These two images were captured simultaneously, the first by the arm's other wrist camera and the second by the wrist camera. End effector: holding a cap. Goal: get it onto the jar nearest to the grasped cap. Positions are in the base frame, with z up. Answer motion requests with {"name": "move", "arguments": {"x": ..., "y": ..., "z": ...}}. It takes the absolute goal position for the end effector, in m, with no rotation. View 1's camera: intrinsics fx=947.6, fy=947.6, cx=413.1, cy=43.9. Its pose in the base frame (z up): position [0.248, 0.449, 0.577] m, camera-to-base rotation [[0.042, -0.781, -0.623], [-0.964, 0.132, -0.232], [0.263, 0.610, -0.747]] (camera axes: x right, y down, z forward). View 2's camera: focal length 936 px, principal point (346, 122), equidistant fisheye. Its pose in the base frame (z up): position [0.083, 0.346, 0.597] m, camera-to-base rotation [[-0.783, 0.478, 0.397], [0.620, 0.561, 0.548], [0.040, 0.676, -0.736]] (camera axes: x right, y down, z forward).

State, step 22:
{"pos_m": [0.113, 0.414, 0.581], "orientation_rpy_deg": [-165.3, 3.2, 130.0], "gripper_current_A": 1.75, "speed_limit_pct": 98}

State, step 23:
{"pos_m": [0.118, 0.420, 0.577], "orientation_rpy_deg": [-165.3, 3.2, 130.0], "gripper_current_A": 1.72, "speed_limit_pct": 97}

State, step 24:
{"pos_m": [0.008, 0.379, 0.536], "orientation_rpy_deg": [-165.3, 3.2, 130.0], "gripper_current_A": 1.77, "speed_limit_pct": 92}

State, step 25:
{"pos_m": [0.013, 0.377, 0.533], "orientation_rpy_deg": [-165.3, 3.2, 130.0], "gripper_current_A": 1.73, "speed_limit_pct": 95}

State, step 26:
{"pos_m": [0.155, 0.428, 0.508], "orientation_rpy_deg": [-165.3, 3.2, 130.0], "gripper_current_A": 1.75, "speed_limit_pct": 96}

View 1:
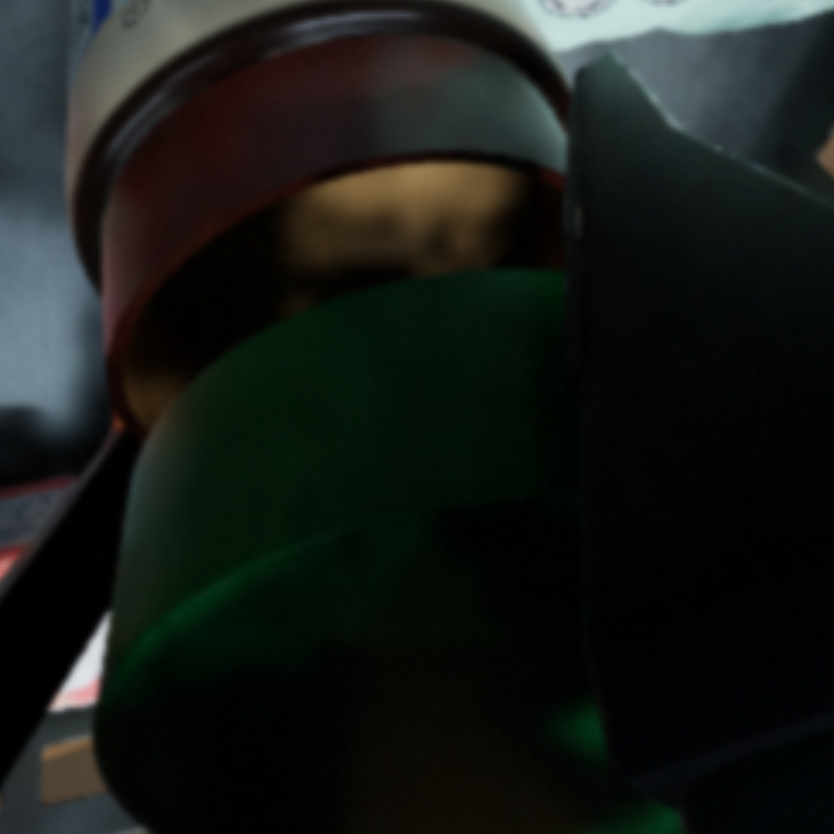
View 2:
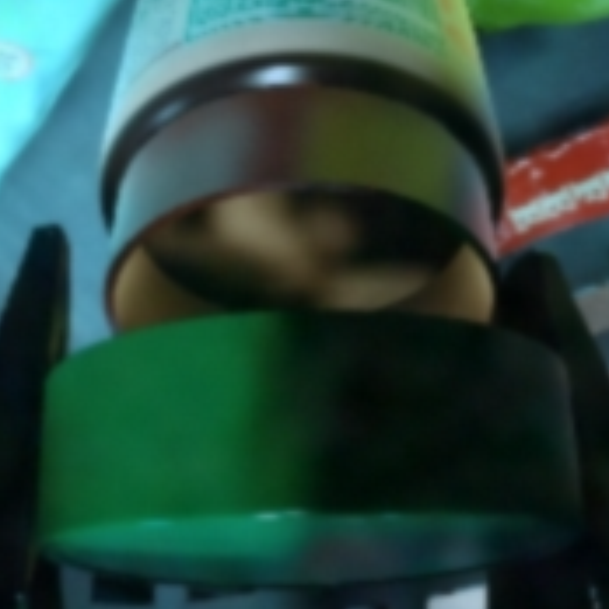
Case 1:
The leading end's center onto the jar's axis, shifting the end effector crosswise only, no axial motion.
{"name": "move", "arguments": {"x": 0.159, "y": 0.433, "z": 0.508}}
